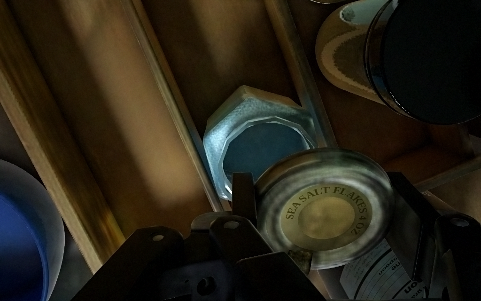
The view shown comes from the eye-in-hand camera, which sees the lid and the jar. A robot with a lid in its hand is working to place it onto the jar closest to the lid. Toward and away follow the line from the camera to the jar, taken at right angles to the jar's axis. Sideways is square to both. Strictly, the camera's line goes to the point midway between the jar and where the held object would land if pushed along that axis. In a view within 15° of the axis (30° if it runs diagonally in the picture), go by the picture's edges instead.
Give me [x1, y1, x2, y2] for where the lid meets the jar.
[170, 1, 470, 301]
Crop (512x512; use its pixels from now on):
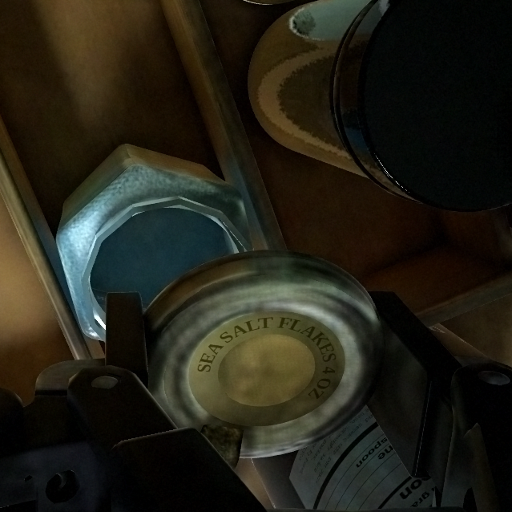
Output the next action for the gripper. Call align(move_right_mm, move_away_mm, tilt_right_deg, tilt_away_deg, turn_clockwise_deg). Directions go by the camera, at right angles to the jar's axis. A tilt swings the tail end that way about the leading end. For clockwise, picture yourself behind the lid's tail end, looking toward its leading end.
align(-8.9, -10.4, 12, -18, 0)
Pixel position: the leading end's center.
[254, 351]
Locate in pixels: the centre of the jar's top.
[171, 287]
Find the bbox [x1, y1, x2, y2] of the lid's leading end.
[130, 248, 379, 437]
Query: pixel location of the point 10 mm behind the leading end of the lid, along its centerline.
[263, 386]
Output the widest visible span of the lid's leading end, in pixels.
252 px
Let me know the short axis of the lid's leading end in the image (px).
185 px
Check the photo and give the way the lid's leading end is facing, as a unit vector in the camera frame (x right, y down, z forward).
[-0.03, -0.57, 0.82]
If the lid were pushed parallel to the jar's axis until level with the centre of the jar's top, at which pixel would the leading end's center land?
[224, 305]
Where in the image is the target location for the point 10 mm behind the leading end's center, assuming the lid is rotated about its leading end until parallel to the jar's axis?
[266, 369]
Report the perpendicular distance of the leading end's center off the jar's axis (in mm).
13.7 mm
